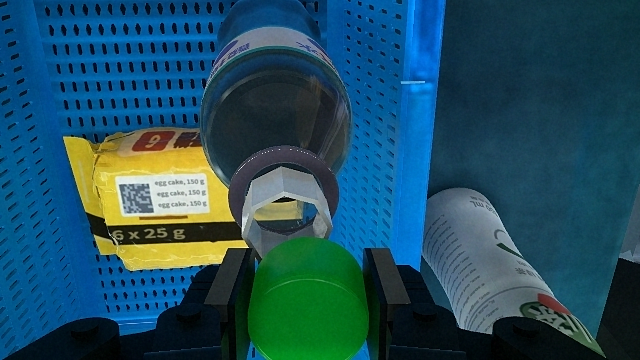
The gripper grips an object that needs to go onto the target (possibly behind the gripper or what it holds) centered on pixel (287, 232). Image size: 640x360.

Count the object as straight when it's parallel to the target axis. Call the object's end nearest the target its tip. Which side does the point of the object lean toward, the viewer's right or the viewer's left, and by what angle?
The viewer's right, 5°
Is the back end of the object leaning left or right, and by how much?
Left, 5°
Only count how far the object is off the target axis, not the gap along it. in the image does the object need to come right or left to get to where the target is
left
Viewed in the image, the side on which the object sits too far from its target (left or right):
Right
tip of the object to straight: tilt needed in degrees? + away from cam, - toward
-5°
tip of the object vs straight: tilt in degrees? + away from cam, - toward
+5°
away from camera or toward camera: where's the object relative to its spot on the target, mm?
away from camera, 14.1 mm
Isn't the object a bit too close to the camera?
No
